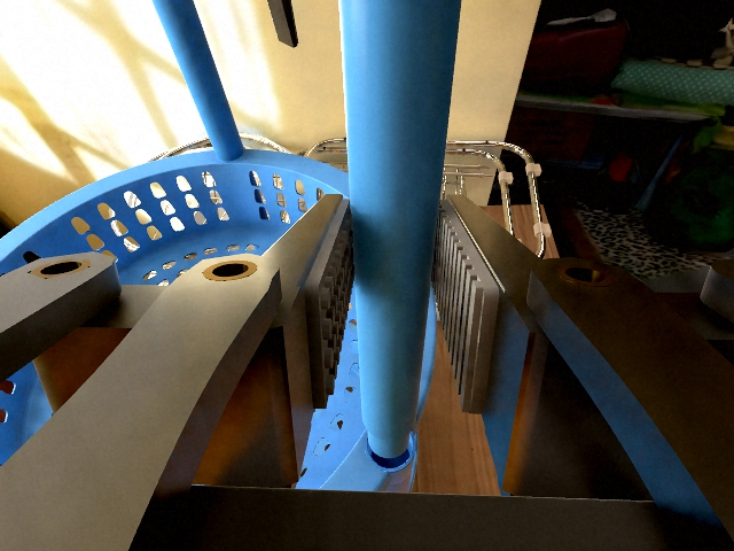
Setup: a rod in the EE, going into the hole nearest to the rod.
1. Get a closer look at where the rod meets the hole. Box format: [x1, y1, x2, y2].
[270, 340, 440, 510]
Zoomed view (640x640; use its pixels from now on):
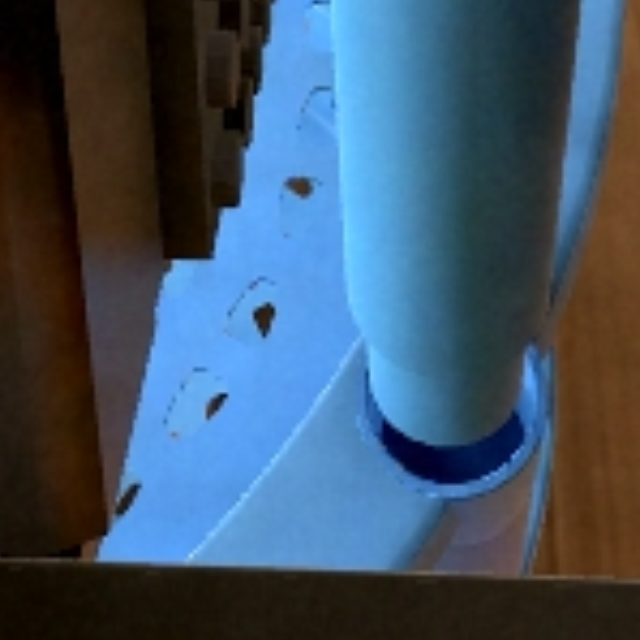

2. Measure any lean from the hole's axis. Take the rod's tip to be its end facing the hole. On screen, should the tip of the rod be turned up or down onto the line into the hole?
up

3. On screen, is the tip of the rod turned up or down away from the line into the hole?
down

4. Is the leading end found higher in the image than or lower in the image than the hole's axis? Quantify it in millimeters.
lower, 0.1 mm

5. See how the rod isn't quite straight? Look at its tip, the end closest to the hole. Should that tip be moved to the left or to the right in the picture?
Right

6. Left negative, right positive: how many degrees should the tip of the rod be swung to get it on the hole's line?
1.9°
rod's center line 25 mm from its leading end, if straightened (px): (442, 301)
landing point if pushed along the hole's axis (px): (446, 393)
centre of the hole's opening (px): (450, 392)
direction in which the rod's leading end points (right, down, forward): [0.02, 0.76, 0.64]
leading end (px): (445, 374)

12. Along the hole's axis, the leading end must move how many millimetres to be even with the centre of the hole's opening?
Hard to tell when looking along the axis: about 0 to 19 mm. A look from the side would help.
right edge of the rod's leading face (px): (522, 374)
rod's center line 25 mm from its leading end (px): (449, 248)
